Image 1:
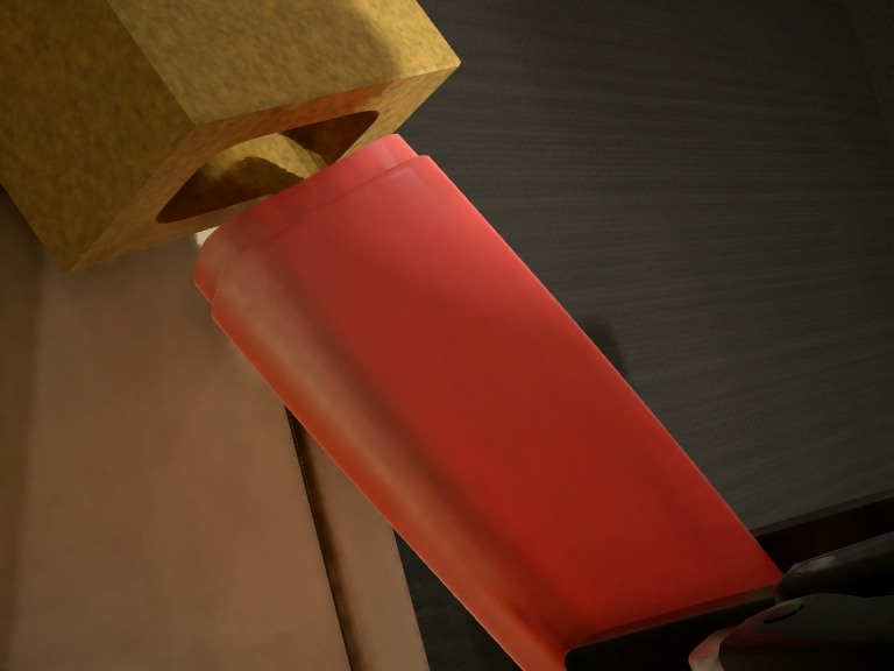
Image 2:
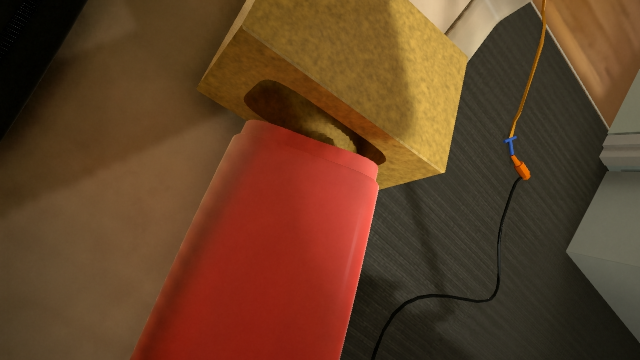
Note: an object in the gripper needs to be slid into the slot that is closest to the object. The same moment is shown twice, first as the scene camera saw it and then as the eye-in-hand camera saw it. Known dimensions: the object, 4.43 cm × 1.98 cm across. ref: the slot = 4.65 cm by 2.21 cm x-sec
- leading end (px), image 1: [298, 207]
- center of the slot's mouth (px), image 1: [273, 164]
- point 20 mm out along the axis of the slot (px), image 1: [342, 262]
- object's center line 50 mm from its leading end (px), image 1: [494, 433]
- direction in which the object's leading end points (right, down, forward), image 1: [-0.64, -0.73, 0.24]
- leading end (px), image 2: [308, 155]
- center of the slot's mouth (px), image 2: [316, 131]
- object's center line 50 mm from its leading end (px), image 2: [251, 319]
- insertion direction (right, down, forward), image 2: [0.30, -0.86, 0.41]
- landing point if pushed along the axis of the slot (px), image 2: [316, 135]
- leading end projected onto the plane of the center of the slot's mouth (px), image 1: [271, 170]

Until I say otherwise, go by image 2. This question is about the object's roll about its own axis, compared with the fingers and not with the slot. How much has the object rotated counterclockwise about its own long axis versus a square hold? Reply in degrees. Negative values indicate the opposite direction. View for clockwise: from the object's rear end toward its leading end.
+19

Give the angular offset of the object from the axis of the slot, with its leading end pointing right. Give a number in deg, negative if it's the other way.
-1

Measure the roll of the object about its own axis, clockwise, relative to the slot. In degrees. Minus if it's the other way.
-25

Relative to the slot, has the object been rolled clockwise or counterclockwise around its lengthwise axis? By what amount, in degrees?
counterclockwise, 25 degrees

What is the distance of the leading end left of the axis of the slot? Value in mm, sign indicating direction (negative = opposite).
0

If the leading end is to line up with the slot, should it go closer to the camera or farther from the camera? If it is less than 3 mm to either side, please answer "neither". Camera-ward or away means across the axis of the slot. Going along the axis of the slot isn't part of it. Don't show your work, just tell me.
neither

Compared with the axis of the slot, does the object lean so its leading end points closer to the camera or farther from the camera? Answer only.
farther

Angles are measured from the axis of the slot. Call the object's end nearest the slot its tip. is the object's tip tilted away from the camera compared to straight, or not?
yes
